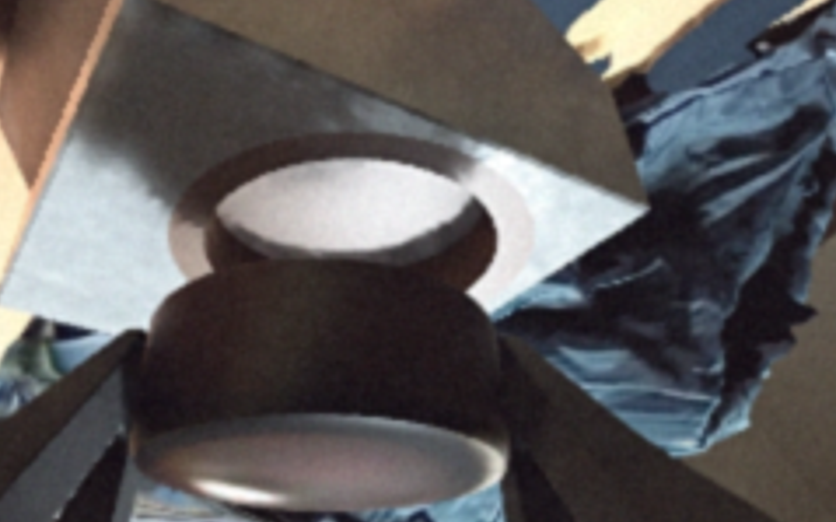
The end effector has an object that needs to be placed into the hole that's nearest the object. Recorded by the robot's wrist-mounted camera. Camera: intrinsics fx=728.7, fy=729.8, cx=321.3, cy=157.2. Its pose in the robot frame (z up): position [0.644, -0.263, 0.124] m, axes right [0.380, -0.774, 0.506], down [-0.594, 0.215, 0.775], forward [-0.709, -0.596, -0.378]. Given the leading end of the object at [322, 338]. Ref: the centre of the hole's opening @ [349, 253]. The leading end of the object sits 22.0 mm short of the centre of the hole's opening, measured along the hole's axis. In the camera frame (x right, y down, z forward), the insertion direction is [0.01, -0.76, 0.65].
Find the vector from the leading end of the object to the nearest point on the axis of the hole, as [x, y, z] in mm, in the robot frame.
[-6.6, -6.6, 4.5]

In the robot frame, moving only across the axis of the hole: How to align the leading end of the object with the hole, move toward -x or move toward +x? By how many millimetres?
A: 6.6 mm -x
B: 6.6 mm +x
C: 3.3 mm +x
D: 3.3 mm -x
A

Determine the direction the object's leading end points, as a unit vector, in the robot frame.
[0.06, -0.54, -0.84]

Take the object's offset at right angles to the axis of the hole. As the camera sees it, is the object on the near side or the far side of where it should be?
the near side

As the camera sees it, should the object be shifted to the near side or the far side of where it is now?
the far side

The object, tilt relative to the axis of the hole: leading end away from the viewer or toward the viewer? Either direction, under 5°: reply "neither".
neither
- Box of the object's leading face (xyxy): [150, 255, 494, 396]
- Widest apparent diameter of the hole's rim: 293 px
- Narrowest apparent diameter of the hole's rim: 162 px
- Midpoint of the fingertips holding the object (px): [321, 362]
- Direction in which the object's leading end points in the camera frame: [0.02, -0.80, 0.60]
